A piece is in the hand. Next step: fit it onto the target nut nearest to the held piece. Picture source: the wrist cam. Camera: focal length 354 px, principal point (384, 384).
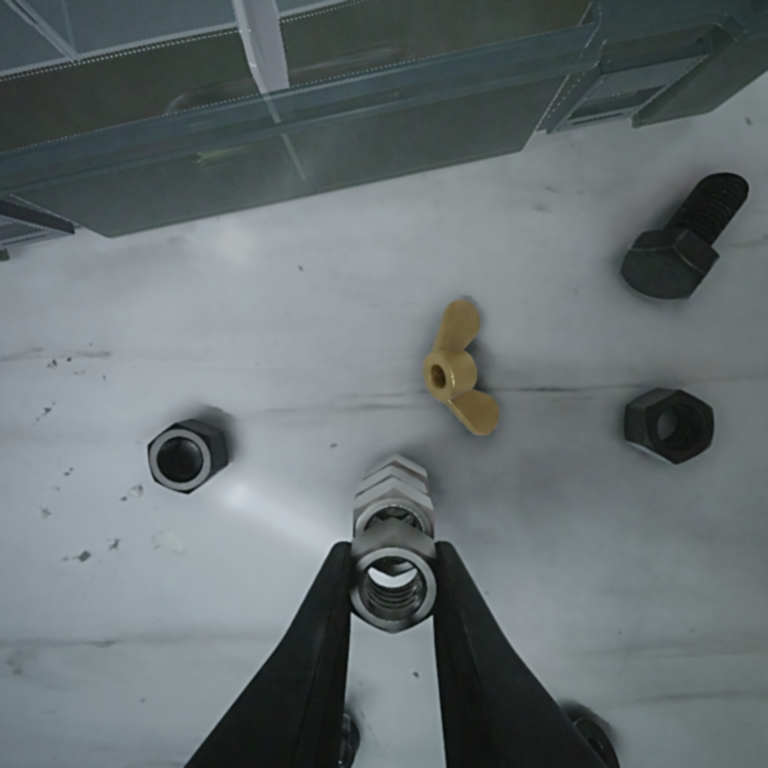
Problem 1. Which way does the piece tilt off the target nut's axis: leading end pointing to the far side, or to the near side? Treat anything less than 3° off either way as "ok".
ok
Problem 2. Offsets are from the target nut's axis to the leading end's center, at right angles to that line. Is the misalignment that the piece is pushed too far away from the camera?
Yes
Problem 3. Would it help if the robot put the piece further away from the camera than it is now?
No
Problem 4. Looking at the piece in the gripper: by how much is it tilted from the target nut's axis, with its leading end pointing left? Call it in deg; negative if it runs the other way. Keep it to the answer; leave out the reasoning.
0
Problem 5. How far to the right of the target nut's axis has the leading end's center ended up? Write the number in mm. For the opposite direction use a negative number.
-0.1
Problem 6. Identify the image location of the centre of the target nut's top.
(392, 535)
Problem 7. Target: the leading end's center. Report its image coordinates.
(392, 560)
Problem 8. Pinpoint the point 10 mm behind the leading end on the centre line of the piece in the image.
(392, 583)
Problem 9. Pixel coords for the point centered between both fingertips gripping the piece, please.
(392, 563)
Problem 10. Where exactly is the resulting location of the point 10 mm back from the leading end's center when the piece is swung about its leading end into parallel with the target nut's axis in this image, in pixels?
(392, 582)
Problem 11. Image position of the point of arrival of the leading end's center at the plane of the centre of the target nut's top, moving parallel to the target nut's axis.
(392, 558)
